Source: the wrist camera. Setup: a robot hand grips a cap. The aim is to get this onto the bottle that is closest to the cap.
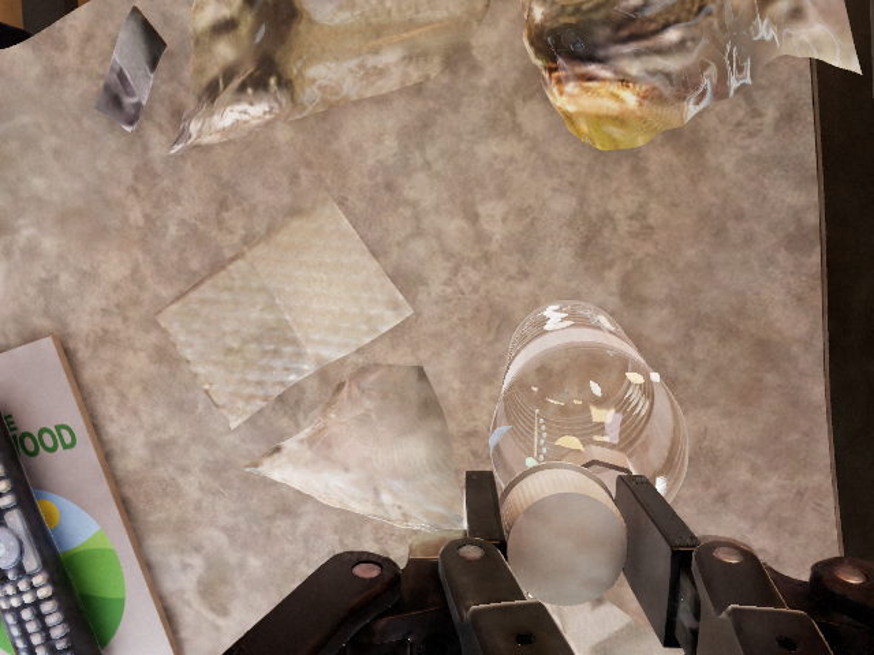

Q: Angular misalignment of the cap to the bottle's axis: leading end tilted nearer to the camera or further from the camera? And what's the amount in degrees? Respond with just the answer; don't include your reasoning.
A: further, 1°
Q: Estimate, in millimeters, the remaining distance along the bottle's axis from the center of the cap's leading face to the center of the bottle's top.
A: 13.6 mm
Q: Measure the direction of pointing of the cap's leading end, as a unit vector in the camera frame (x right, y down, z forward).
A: [0.00, -0.12, 0.99]
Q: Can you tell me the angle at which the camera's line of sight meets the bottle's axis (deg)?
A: 24°
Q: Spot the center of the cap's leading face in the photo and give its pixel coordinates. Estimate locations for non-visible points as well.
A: (555, 521)
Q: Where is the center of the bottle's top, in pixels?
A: (599, 503)
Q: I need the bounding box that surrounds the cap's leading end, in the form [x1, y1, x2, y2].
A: [493, 461, 616, 579]
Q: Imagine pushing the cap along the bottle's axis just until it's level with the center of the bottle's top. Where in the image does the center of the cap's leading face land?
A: (553, 498)
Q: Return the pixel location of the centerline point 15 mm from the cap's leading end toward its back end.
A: (566, 548)
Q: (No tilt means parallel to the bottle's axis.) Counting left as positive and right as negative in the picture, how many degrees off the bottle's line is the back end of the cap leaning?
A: -9°
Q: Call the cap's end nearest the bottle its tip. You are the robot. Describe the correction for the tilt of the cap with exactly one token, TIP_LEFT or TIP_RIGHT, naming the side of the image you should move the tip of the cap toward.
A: TIP_RIGHT
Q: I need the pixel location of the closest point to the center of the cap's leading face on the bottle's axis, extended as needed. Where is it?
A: (604, 526)
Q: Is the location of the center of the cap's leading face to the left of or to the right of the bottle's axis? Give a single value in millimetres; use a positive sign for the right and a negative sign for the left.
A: -11.6
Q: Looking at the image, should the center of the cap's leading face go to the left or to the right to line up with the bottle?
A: right
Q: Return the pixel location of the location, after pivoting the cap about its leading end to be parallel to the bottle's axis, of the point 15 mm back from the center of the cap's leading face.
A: (556, 551)
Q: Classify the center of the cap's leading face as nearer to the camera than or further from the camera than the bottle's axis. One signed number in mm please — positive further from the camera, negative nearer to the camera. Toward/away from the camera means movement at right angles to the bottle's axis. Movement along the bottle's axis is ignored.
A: -2.5
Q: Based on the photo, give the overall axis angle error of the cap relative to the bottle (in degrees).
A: 9°
